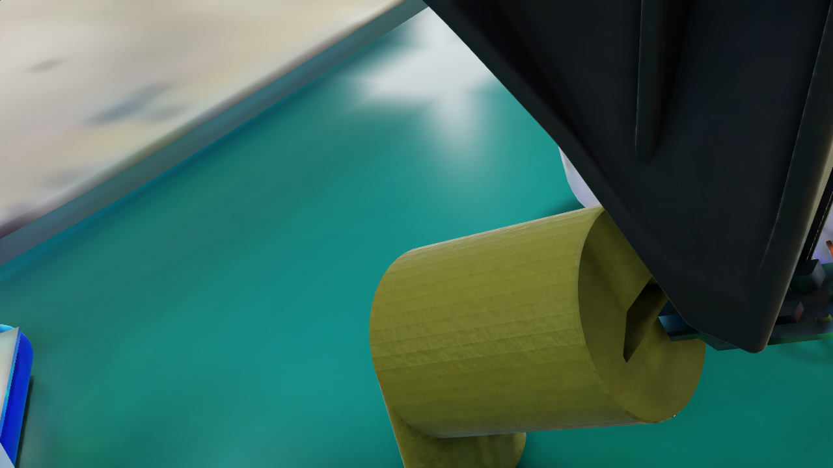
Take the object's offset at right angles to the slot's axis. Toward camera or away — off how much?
7 mm away from the camera.
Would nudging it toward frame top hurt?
No
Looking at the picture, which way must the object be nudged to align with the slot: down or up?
Up
